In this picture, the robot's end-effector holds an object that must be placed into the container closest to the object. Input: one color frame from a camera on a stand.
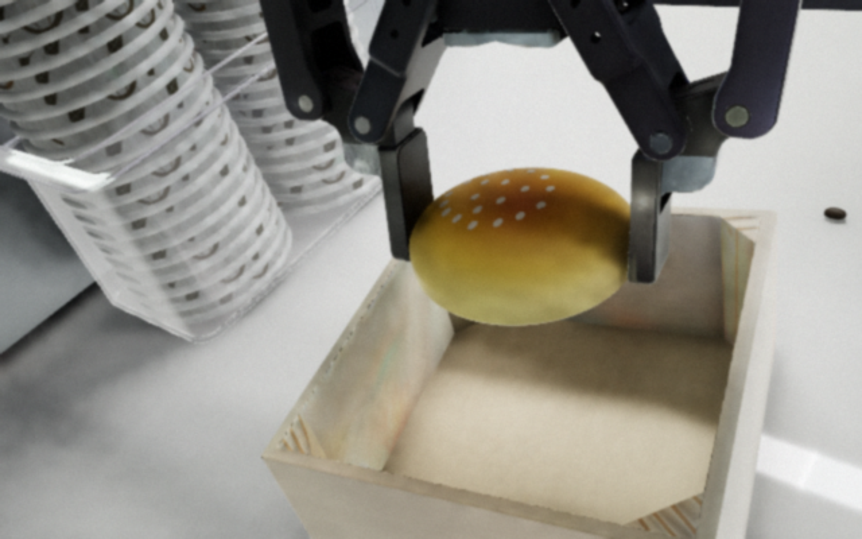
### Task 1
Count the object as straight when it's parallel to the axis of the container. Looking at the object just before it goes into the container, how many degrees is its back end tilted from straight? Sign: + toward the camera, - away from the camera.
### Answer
-2°
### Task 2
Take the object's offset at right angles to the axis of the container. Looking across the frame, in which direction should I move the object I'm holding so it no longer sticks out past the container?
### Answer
To the left.
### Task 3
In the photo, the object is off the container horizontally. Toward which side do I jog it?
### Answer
The left side
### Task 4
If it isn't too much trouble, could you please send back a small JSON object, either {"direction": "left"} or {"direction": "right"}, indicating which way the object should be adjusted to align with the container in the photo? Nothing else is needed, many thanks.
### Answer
{"direction": "left"}
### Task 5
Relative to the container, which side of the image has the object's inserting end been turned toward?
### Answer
Left
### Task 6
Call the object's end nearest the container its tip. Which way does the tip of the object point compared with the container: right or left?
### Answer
Left
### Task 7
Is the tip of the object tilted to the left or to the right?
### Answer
The tip is tilted to the left.
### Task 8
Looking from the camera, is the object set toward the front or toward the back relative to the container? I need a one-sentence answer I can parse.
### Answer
It is set toward the back.
